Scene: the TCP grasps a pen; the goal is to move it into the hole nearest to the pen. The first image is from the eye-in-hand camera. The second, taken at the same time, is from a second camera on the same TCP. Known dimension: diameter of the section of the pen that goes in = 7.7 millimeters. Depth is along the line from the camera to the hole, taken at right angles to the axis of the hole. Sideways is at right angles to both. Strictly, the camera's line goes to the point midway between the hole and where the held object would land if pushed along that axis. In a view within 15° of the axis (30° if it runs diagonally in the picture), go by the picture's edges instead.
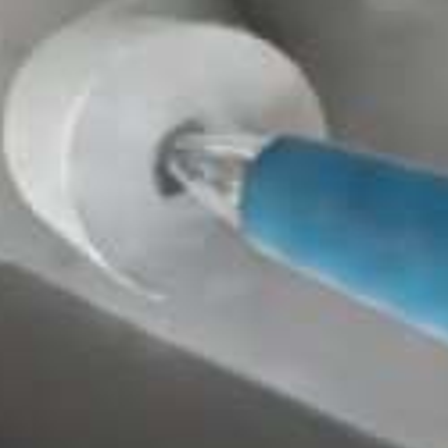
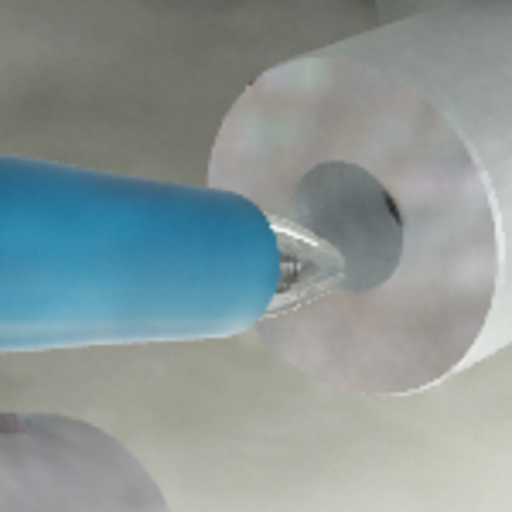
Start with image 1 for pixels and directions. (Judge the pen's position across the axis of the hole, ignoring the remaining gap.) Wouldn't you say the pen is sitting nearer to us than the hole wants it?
Yes
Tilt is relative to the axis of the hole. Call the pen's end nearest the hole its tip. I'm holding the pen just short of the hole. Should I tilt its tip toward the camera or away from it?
Away from the camera.
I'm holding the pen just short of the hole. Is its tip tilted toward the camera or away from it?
Toward the camera.
